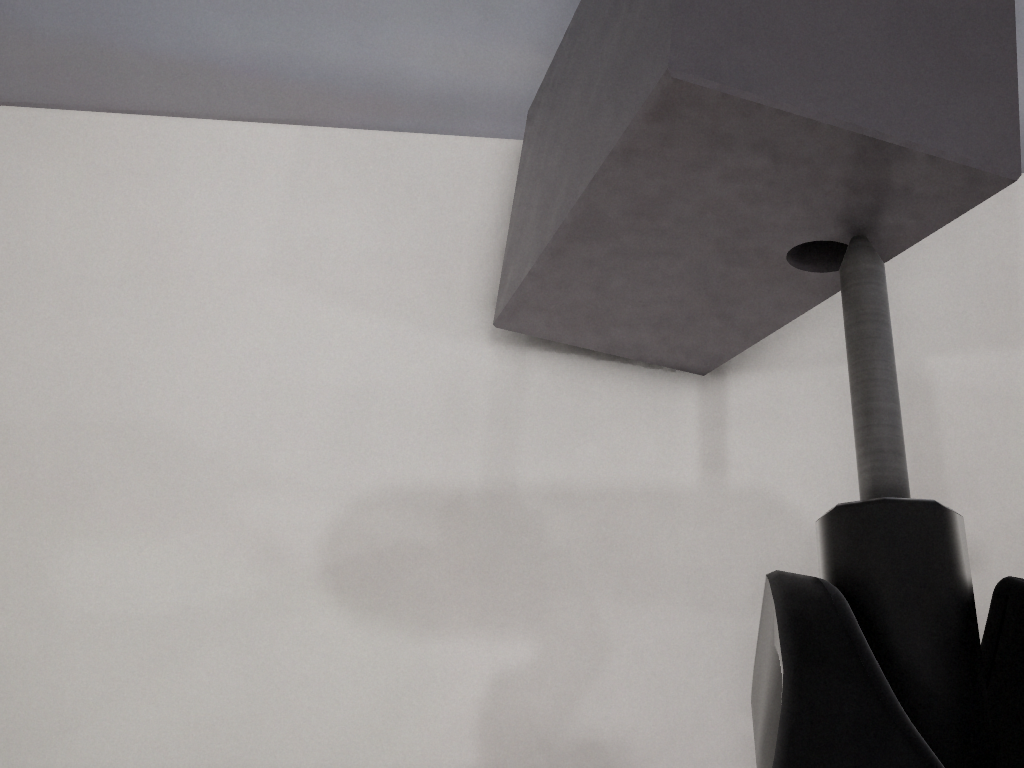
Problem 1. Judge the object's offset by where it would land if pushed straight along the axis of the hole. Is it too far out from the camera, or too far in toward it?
Too far in toward the camera, 6.7 mm.
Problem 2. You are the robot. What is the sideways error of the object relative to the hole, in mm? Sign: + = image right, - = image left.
+5.0 mm
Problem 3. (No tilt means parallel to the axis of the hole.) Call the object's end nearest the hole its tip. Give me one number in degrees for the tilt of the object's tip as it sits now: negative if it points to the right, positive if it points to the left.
+6°
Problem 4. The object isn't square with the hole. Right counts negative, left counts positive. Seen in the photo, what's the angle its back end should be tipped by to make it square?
6°
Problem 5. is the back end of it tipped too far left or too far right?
right
